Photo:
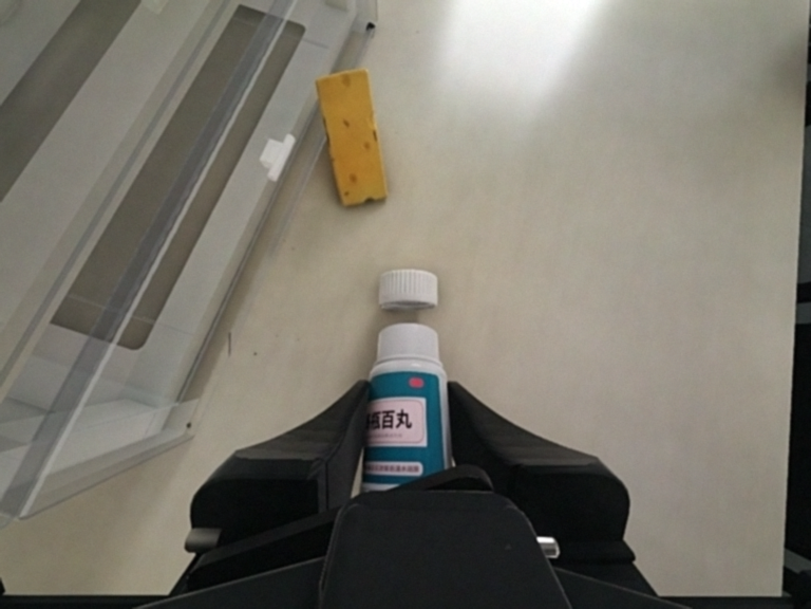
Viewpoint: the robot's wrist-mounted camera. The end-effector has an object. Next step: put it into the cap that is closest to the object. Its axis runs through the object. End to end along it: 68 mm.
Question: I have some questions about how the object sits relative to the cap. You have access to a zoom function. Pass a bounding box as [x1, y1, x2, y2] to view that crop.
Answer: [270, 190, 600, 520]
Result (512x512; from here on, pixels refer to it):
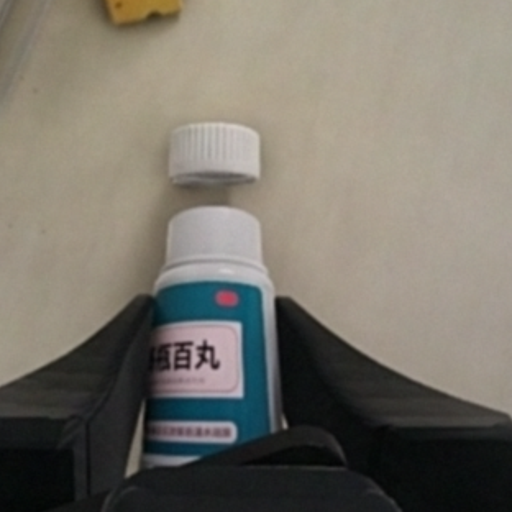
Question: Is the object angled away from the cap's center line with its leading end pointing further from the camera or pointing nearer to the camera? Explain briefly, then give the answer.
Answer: If it were straight, the object would be seen about 88° from end-on
It's seen about 65° from end-on
Its back end leans 88 - 65 = 23° nearer to the camera, so its leading end points further from the camera
Final answer: Further
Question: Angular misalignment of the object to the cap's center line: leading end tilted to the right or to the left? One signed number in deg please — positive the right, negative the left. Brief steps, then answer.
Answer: Leading end at (214, 228)
50 mm back along its center line: (213, 399)
If it were straight, that would be at (211, 388)
The difference has a component of 1.3 px to the right
At about 3.45 px/mm, that's 1.3 / 3.45 = 0.4 mm
Its back end leans asin(0.4 / 50) = 0° that way
Final answer: 0
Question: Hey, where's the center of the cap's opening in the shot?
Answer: (214, 179)
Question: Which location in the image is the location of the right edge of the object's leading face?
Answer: (259, 228)
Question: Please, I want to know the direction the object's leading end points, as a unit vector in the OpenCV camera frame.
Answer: [0.01, -0.84, 0.54]
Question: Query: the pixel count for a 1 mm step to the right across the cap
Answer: 2.5
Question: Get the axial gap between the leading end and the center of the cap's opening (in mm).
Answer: 19.6 mm
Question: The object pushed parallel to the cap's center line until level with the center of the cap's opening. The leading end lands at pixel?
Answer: (215, 171)
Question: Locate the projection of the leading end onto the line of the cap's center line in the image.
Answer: (213, 229)
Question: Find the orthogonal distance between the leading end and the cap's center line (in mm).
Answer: 18.6 mm
